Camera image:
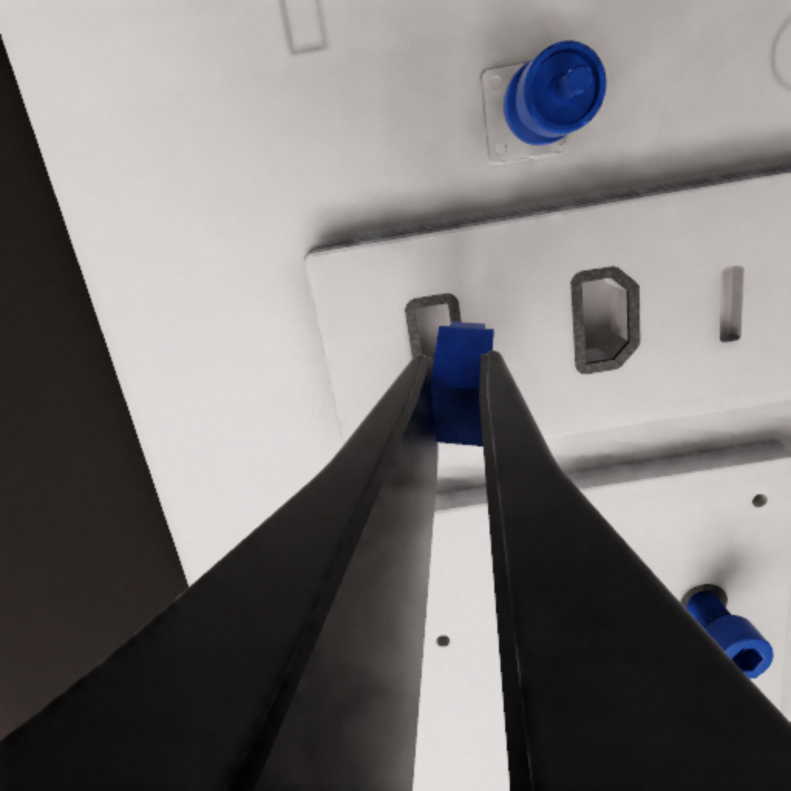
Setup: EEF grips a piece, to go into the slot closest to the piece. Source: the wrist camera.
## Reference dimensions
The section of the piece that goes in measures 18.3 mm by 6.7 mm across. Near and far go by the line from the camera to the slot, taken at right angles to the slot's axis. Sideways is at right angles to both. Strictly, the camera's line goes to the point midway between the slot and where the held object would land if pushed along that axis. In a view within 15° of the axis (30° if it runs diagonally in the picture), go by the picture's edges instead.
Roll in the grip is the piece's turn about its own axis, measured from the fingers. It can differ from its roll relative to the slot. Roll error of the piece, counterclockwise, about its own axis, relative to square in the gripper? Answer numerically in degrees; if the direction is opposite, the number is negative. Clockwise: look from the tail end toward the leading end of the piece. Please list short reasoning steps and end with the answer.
Across its leading end, its midline runs from (448, 366) to (481, 368)
Square in the fingers, that would run from (448, 368) to (481, 366)
So it's rolled about 7° clockwise
Answer: -7
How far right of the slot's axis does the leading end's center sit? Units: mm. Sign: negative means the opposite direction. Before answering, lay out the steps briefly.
Leading end at (464, 367), slot at (437, 348)
Gap along the axis ≈ 12.5 mm
Pushed straight in, it lands at (457, 351)
Its miss has a component of 16.8 px right
Scale that way ≈ 4.55 px/mm
Offset = 16.8 / 4.55 = 3.7 mm
Answer: 3.7
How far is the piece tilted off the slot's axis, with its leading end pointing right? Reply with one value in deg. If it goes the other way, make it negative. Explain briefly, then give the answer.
Leading end at (464, 367)
20 mm back along its center line: (459, 403)
If it were straight, that would be at (481, 400)
The difference has a component of 21.0 px left
At about 6.04 px/mm, that's 21.0 / 6.04 = 3.5 mm
Its tail end leans asin(3.5 / 20) = 10° that way, so its leading end points right
Answer: 10
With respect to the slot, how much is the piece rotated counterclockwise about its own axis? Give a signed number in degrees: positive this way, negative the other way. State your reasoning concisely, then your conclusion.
Across its leading end, its midline runs from (448, 366) to (481, 368)
Matched to the slot, that would run from (448, 369) to (481, 365)
So it's rolled about 11° clockwise
Answer: -11
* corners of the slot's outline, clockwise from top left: (414, 308), (448, 302), (459, 387), (427, 392)
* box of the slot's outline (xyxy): [414, 302, 459, 392]
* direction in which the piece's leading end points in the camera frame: [0.16, -0.35, 0.92]
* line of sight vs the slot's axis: 15°
